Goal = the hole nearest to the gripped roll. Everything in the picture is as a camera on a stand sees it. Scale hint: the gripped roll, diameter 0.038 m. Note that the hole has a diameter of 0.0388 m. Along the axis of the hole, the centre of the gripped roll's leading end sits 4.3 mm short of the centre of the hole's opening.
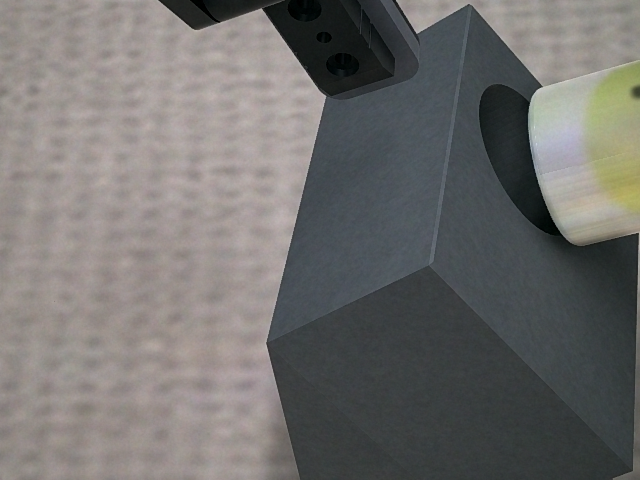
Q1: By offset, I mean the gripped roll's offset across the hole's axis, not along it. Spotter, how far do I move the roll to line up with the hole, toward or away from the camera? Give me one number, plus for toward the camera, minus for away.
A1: +1.3 mm
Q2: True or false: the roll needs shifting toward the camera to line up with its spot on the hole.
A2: True
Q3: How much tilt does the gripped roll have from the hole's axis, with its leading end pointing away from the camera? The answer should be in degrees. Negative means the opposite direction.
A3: -8
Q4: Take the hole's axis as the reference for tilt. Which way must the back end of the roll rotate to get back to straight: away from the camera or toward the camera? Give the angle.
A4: Toward the camera, 8°
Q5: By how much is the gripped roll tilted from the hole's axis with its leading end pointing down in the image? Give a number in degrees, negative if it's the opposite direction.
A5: -11
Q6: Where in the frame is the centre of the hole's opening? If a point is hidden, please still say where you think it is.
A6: [528, 159]
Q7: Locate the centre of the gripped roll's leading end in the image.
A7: [555, 168]
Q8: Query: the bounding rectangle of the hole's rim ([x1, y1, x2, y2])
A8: [479, 84, 576, 235]
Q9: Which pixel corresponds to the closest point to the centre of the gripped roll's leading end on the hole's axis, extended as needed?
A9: [544, 151]
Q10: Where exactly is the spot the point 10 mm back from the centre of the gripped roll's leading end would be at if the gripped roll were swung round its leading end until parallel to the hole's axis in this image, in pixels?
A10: [591, 150]
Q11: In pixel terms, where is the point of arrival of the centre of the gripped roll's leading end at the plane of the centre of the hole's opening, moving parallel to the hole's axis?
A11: [540, 176]
